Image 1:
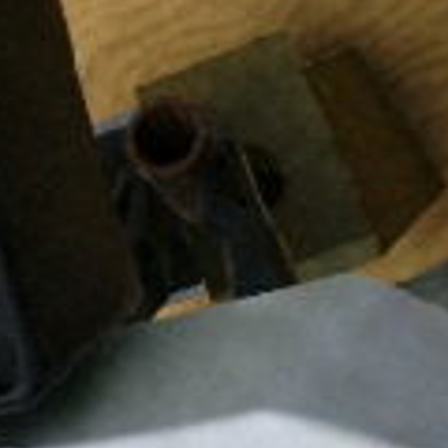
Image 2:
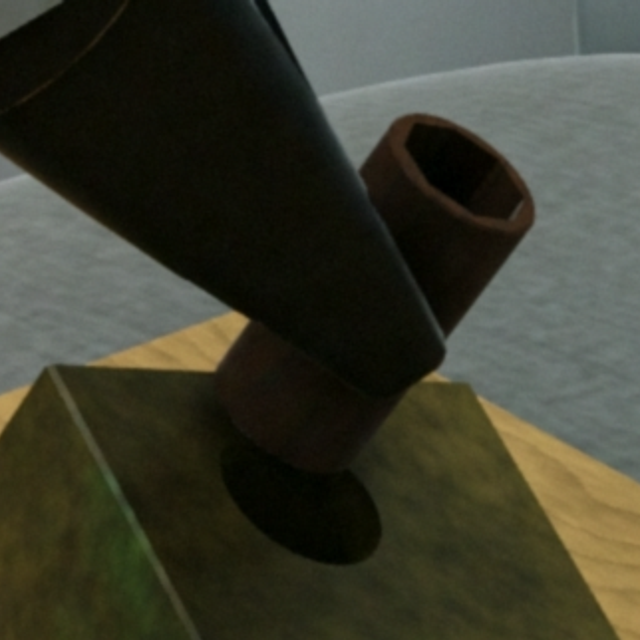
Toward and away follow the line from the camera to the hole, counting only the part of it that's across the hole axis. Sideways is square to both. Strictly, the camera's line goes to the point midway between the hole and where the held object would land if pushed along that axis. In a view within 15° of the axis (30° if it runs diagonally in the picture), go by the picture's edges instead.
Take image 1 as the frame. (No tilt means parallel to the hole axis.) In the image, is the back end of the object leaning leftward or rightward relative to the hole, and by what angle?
Leftward, 3°
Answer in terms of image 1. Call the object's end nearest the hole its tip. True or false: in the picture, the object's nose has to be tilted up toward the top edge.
True
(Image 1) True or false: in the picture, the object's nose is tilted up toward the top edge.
False
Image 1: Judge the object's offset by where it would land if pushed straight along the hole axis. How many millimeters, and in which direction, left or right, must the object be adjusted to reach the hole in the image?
7.5 mm, right
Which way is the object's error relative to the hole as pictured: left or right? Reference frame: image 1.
Left
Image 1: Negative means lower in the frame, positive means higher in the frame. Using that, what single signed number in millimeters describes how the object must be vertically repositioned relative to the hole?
+1.8 mm
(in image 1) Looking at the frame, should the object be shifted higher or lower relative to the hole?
Higher
